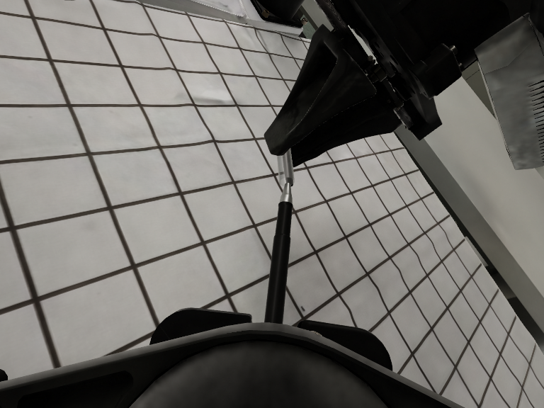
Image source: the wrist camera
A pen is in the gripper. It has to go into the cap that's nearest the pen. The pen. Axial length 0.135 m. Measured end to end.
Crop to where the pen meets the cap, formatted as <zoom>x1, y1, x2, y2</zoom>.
<zoom>250, 130, 350, 230</zoom>
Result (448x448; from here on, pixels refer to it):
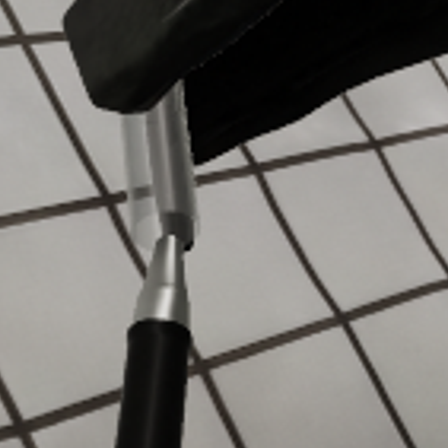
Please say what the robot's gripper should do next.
Swing the pen's back end 9.8 degrees right and 2.7 degrees to the far side, pivoting on its leading end. Move the pen 3 mm to the far side. Then guide it straight in.
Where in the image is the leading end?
[169, 241]
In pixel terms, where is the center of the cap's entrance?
[165, 231]
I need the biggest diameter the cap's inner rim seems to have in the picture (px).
65
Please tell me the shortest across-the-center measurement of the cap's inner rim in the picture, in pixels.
37
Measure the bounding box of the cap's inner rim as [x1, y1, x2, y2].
[133, 212, 197, 250]
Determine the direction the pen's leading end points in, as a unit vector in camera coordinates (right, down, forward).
[0.11, -0.83, 0.54]
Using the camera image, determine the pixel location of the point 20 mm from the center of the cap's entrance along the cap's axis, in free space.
[179, 355]
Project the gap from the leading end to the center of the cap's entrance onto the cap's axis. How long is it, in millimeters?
4 mm
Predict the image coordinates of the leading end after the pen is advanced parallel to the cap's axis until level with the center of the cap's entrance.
[166, 216]
